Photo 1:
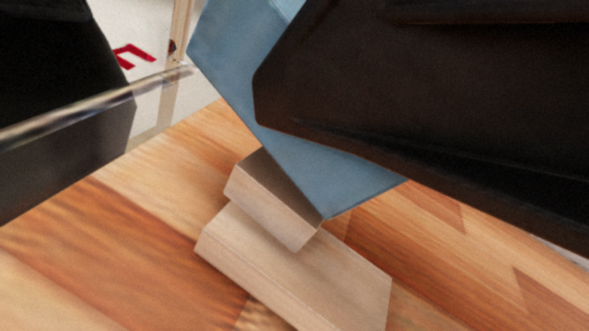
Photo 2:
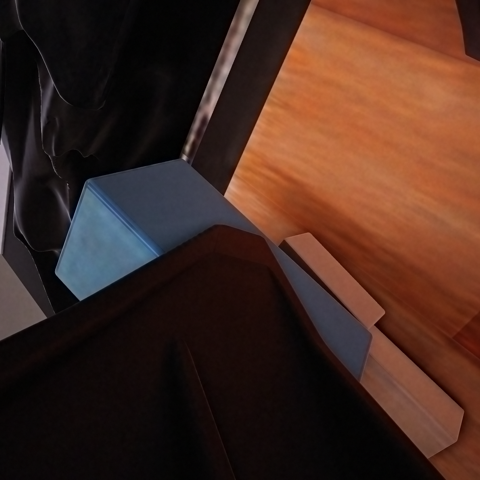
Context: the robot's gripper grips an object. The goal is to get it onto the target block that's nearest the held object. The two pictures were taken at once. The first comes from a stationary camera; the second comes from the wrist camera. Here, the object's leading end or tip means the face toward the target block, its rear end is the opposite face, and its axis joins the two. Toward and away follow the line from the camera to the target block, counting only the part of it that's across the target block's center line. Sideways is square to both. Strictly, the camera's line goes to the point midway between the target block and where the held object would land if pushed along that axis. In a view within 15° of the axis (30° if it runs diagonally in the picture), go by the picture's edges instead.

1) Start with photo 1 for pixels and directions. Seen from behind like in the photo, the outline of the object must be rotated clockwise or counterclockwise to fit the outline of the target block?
counterclockwise
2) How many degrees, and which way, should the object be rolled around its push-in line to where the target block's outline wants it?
2° counterclockwise.
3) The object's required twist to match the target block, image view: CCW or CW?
CCW
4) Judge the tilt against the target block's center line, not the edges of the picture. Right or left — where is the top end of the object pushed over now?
It is pushed over to the right.
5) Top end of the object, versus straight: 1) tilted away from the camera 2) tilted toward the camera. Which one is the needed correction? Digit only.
1
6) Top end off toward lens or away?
toward
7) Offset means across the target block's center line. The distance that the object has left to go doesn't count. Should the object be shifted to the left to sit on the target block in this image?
No
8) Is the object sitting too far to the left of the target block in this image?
Yes
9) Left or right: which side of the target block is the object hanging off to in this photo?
left
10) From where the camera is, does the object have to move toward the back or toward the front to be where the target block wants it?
front
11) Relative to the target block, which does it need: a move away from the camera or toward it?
toward
